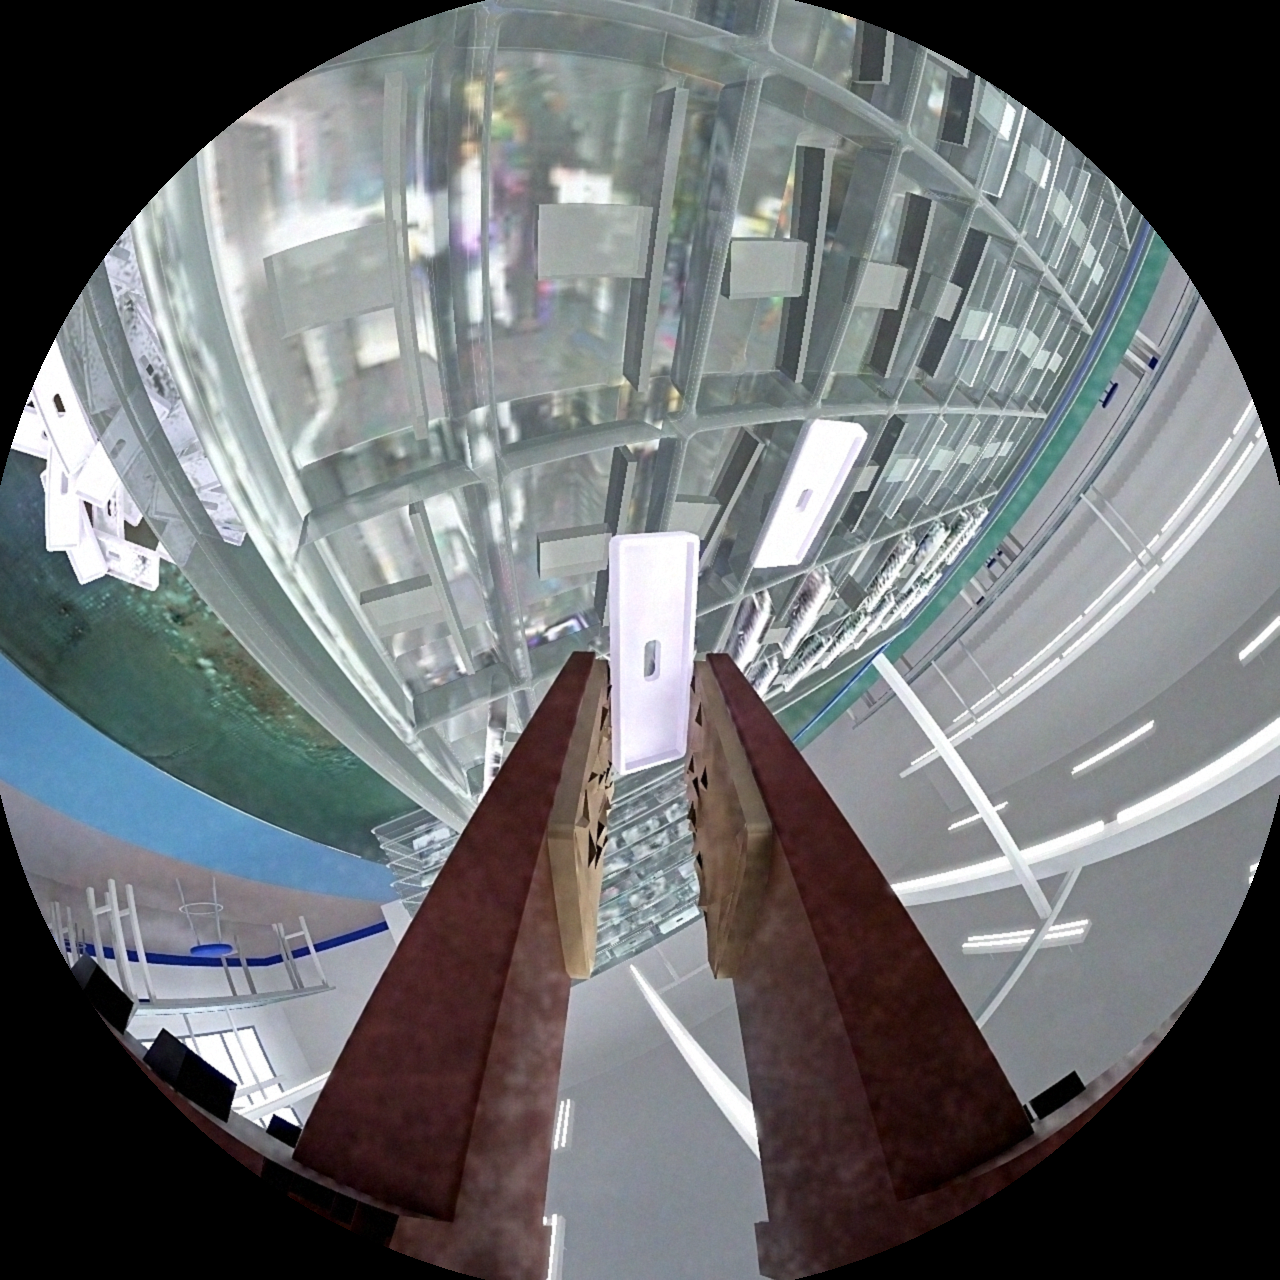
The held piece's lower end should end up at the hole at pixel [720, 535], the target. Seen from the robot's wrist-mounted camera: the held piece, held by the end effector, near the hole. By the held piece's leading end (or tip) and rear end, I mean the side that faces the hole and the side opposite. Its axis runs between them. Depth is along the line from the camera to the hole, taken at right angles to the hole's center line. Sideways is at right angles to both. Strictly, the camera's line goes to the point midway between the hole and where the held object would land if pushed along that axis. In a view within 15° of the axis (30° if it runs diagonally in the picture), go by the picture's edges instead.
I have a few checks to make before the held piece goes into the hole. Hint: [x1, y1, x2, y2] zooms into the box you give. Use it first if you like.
[280, 210, 940, 870]
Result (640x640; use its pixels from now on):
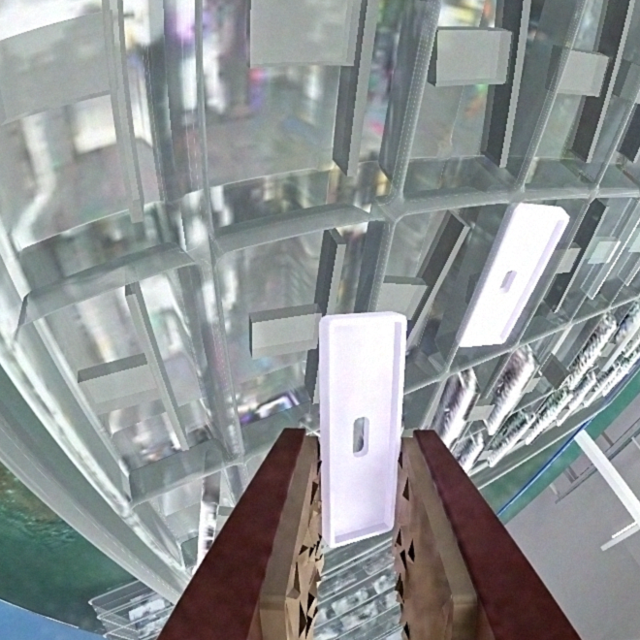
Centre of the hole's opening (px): (427, 316)
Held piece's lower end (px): (356, 433)
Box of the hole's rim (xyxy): [357, 203, 511, 409]
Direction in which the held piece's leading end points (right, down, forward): [-0.44, -0.35, 0.83]
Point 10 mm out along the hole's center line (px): (464, 357)
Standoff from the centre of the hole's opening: 10.8 mm
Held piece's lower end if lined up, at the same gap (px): (467, 361)
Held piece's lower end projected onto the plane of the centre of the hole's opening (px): (322, 381)

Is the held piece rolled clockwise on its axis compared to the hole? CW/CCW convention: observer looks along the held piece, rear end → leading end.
Yes

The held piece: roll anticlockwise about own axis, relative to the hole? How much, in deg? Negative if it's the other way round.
-11

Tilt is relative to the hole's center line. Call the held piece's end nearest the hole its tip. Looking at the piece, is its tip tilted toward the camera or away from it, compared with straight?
away

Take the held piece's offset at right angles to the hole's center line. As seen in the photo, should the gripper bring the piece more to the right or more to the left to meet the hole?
It should bring it more to the right.

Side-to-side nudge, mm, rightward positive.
20.1 mm
